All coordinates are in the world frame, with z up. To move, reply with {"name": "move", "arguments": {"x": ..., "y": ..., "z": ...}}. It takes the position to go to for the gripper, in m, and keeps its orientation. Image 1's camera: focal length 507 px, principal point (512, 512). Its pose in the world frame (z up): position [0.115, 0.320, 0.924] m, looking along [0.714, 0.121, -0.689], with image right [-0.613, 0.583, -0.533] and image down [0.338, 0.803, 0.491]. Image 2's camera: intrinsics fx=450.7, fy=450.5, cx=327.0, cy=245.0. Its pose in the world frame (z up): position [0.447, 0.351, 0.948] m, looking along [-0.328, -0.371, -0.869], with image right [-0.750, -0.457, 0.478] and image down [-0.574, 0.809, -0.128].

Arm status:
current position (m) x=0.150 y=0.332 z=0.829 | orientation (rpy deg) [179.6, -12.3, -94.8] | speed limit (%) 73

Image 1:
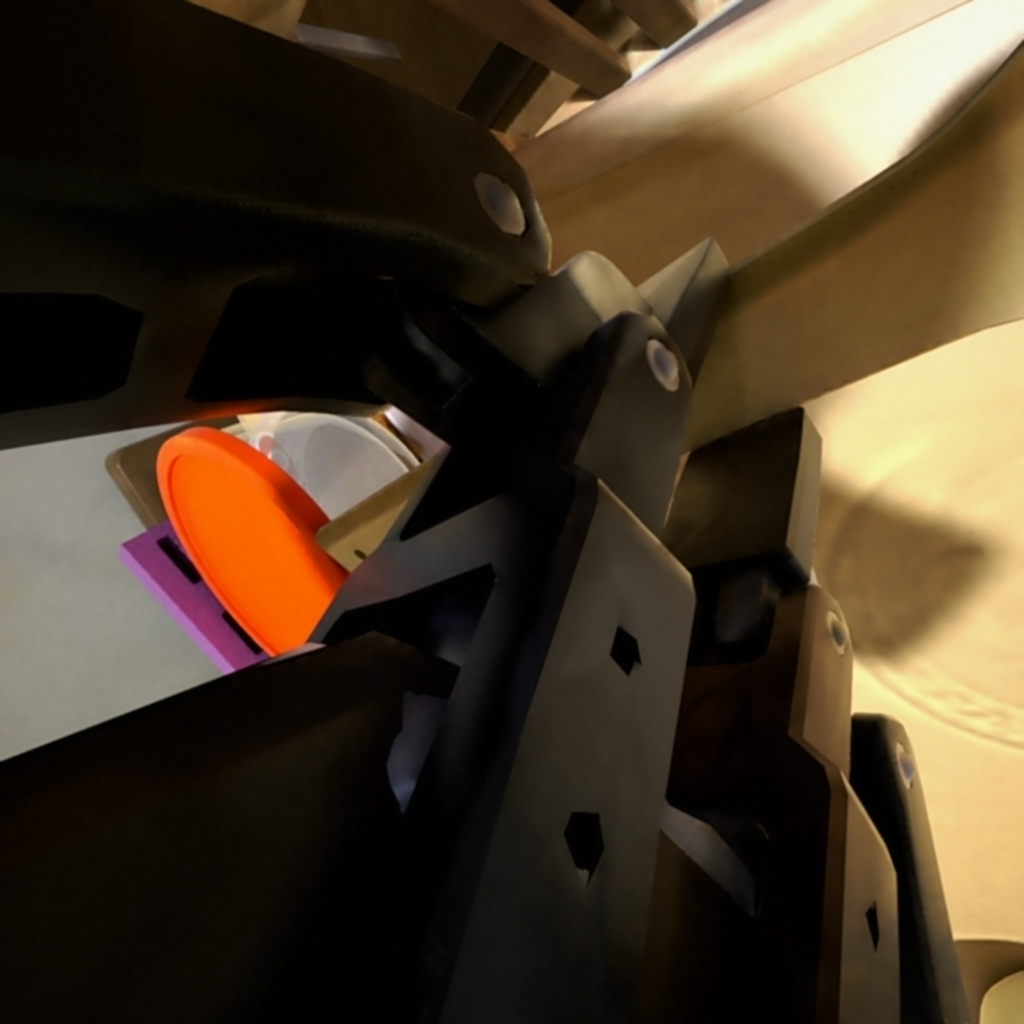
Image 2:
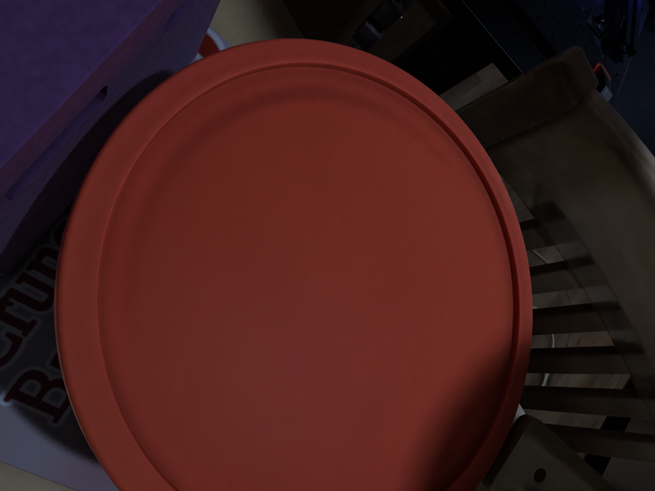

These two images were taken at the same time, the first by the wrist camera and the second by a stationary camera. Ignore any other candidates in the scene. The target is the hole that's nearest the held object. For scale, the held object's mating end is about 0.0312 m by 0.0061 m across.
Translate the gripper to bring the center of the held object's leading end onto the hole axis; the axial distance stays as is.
{"name": "move", "arguments": {"x": 0.150, "y": 0.332, "z": 0.829}}
